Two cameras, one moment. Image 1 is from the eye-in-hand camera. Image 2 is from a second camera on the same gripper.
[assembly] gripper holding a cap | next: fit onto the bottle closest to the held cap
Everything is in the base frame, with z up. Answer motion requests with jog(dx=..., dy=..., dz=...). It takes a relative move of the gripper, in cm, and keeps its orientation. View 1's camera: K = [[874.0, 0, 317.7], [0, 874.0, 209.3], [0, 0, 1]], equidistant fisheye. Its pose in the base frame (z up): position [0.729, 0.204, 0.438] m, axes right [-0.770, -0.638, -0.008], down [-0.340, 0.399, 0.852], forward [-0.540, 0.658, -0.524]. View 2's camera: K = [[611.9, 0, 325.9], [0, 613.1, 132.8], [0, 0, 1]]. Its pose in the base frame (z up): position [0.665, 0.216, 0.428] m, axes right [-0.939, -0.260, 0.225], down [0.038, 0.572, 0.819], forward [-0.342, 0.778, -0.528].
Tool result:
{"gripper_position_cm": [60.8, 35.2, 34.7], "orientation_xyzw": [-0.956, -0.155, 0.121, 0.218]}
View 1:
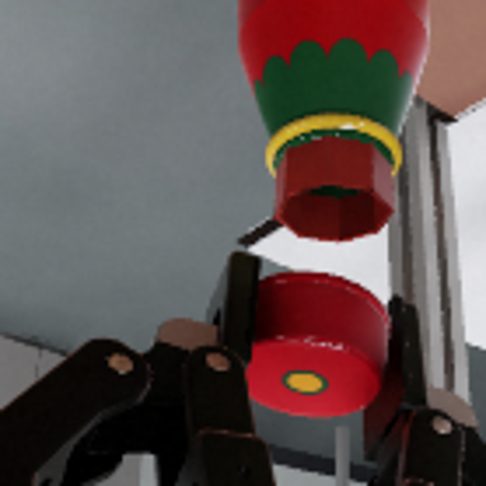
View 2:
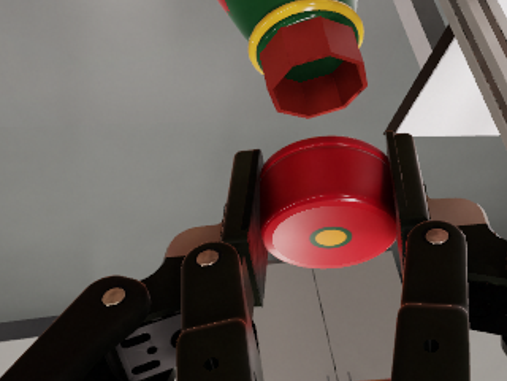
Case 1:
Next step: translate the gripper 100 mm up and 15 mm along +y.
jog(dx=0.0, dy=1.5, dz=10.0)
